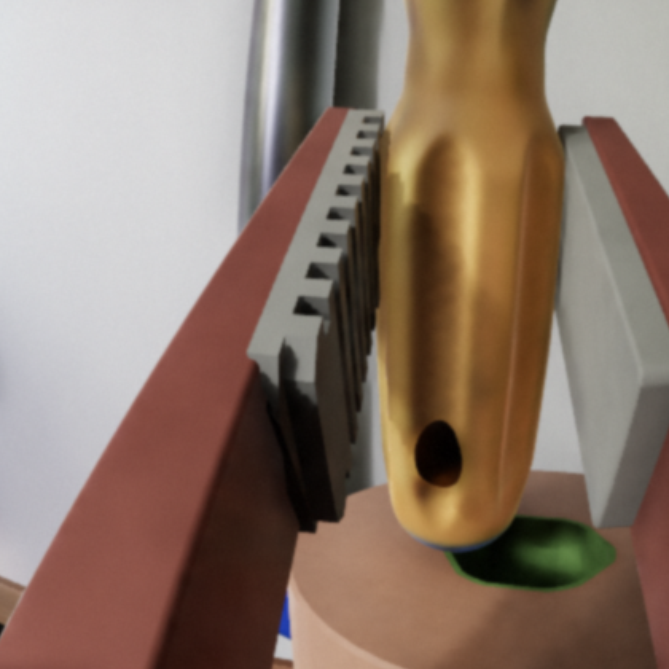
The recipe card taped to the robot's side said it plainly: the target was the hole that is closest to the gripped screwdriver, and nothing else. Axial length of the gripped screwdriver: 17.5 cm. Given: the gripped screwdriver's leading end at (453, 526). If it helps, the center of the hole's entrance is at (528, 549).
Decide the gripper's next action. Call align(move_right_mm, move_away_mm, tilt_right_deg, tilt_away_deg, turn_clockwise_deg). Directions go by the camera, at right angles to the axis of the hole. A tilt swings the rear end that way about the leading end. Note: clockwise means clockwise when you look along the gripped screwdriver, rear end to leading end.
align(10.3, -2.6, -2, 17, 0)
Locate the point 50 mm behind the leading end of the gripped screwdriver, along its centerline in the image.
(470, 179)
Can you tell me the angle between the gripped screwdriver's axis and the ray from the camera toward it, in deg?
47°
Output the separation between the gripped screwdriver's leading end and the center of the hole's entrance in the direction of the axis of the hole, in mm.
2.0 mm
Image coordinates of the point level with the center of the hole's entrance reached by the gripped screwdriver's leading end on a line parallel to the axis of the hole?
(453, 538)
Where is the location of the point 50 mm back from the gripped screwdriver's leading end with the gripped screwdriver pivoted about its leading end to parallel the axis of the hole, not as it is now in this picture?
(464, 170)
